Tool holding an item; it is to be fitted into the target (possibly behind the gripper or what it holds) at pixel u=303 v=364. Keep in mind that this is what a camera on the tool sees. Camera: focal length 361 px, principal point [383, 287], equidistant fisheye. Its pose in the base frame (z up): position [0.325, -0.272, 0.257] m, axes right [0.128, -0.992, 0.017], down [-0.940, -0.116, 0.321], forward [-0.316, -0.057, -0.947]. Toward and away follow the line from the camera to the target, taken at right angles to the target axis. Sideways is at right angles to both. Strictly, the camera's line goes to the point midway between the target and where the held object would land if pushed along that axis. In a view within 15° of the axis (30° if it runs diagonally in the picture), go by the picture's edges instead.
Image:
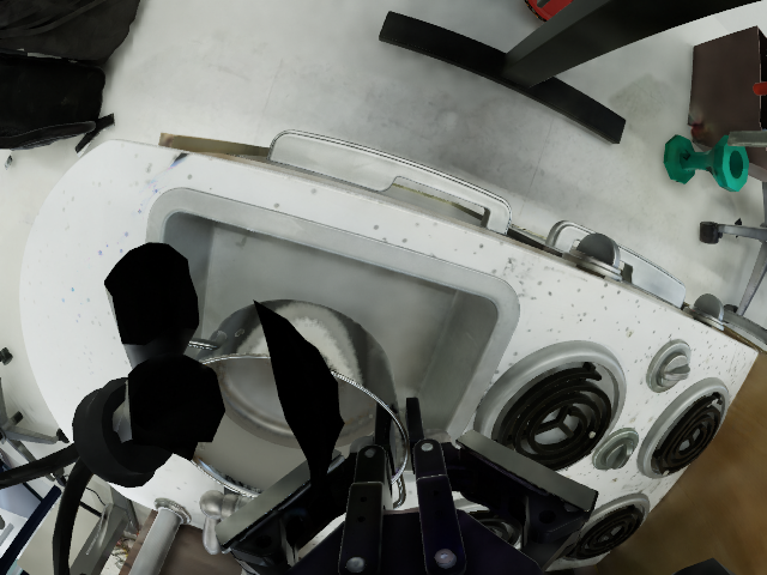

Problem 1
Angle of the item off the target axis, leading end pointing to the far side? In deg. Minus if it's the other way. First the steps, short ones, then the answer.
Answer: If it were straight, the item would be seen about 35° from end-on
It's seen about 43° from end-on
Its back end leans 43 - 35 = 8° to the far side, so its leading end points to the near side
Final answer: -8
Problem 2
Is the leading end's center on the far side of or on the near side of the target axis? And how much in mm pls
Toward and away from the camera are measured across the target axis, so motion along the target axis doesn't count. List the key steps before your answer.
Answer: Leading end at [299, 374], target at [303, 364]
Gap along the axis ≈ 14.2 mm
Pushed straight in, it lands at [303, 362]
Its miss has a component of 1.6 px to the near side
Scale that way ≈ 1.25 px/mm
Offset = 1.6 / 1.25 = 1.3 mm
Final answer: Near side, 1.3 mm
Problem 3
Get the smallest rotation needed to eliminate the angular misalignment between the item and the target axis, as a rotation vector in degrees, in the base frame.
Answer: [-2, 9, 0]
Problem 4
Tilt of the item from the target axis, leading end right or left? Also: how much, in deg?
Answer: Left, 4°
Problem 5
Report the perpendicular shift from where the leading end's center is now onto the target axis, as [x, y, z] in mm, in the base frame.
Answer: [-1.4, -0.1, 0.0]
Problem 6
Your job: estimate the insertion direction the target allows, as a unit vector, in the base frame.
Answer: [0.00, 0.00, -1.00]
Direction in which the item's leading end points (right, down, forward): [-0.02, -0.47, 0.88]
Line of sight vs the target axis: 33°
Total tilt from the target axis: 9°
